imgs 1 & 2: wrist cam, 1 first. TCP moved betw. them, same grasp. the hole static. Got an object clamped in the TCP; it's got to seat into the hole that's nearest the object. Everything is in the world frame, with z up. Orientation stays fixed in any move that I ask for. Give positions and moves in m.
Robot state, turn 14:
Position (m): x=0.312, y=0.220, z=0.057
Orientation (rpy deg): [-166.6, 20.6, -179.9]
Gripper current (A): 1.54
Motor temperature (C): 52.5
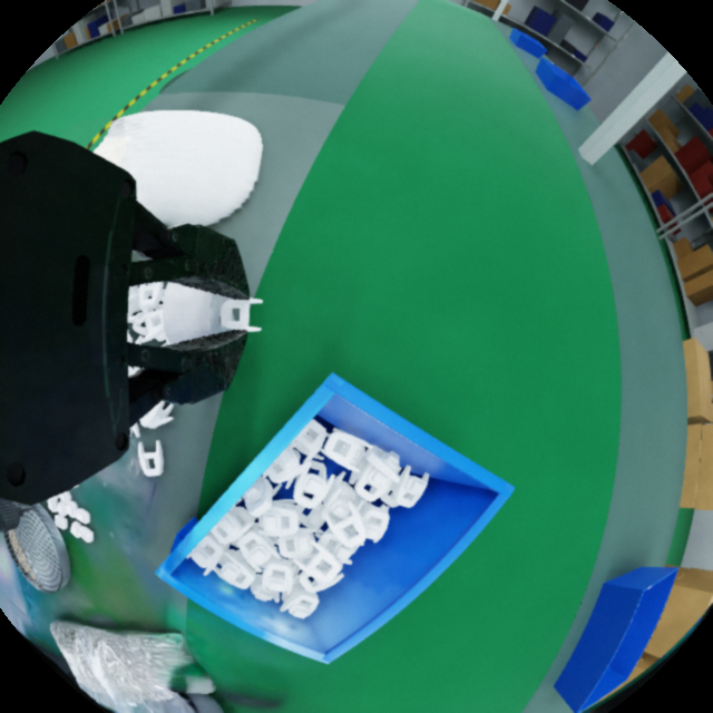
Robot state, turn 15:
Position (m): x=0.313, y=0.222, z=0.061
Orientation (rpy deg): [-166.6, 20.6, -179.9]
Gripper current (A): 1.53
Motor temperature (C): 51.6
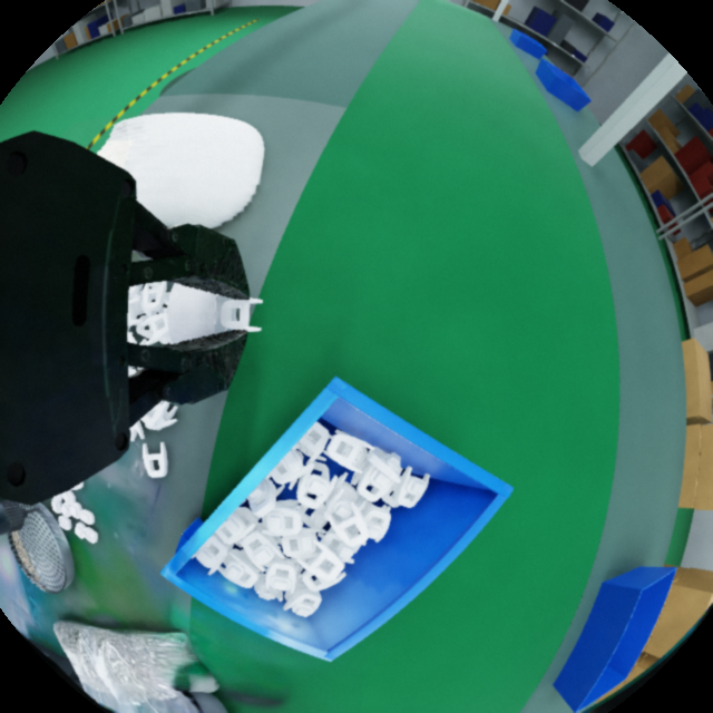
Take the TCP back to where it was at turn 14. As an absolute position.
x=0.312, y=0.220, z=0.057
